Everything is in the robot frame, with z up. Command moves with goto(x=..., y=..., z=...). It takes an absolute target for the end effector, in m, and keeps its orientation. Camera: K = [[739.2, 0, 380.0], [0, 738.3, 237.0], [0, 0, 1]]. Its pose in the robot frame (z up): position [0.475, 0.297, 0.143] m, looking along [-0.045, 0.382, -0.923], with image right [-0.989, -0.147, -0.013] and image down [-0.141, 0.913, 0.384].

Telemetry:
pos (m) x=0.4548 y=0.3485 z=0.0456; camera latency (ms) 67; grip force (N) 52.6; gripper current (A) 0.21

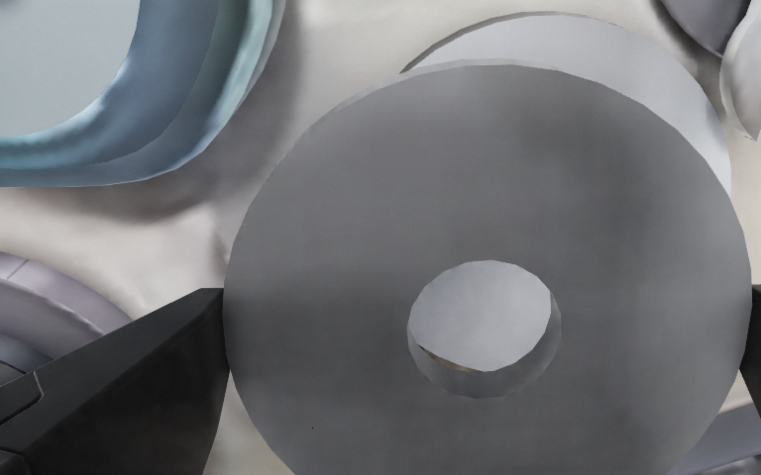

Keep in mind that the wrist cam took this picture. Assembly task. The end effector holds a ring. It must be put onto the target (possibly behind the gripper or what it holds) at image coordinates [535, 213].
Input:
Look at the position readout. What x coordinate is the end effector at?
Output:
0.4548
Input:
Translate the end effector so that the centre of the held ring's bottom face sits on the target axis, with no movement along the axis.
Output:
goto(x=0.4404, y=0.3442, z=0.0456)
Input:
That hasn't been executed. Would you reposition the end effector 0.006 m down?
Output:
goto(x=0.4548, y=0.3485, z=0.0396)
